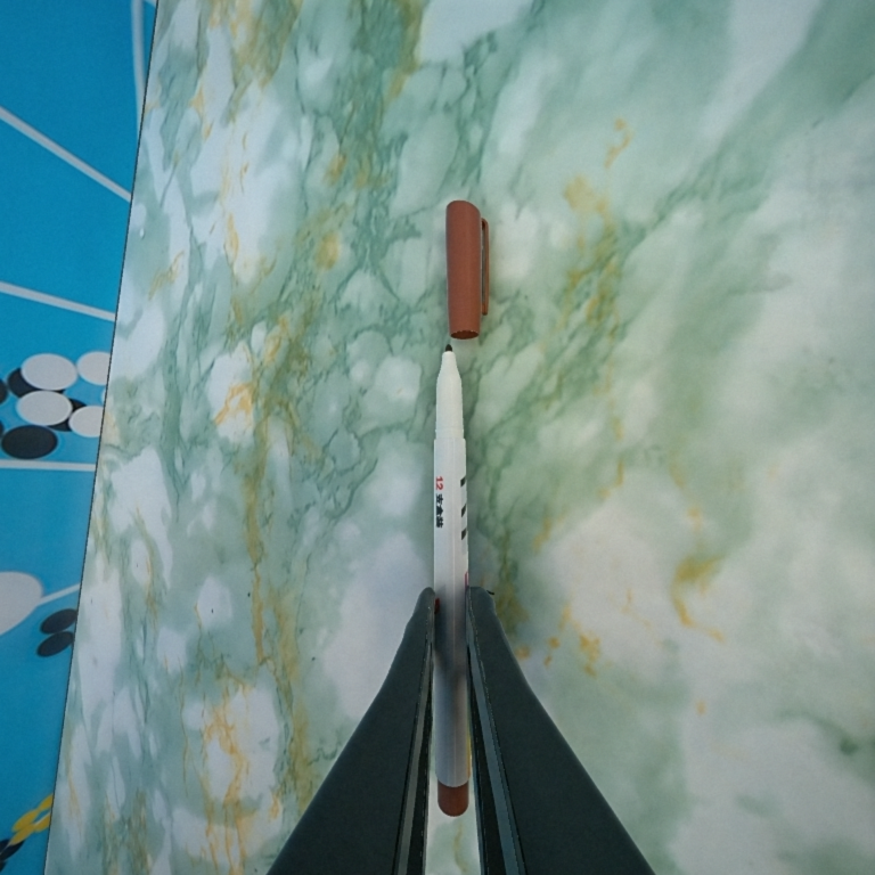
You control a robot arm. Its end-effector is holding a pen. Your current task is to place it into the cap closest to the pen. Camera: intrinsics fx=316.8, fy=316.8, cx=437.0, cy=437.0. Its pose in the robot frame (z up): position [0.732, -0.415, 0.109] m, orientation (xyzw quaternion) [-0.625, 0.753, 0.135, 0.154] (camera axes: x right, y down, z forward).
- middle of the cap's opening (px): (464, 335)
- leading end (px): (448, 344)
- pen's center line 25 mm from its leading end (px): (449, 416)
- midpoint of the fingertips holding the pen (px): (452, 607)
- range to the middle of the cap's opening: 11.3 cm
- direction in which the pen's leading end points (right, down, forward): [0.00, -0.99, 0.16]
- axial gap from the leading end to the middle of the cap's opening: 0.31 cm
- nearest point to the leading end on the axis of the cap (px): (464, 344)
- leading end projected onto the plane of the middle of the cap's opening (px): (448, 335)
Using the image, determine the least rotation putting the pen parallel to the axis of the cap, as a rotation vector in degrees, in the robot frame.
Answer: [-2, -9, -4]
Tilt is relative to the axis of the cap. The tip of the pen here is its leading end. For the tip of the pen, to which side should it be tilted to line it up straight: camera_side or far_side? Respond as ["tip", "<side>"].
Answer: ["tip", "camera_side"]
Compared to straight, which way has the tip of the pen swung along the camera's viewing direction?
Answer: Away from the camera
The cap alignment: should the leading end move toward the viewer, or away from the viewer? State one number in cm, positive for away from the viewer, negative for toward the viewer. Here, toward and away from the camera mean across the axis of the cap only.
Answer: 0.05
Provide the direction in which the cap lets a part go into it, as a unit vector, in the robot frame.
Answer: [0.98, -0.18, 0.01]
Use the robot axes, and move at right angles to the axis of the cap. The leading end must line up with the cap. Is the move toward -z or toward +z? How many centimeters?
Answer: -z, 0.23 cm
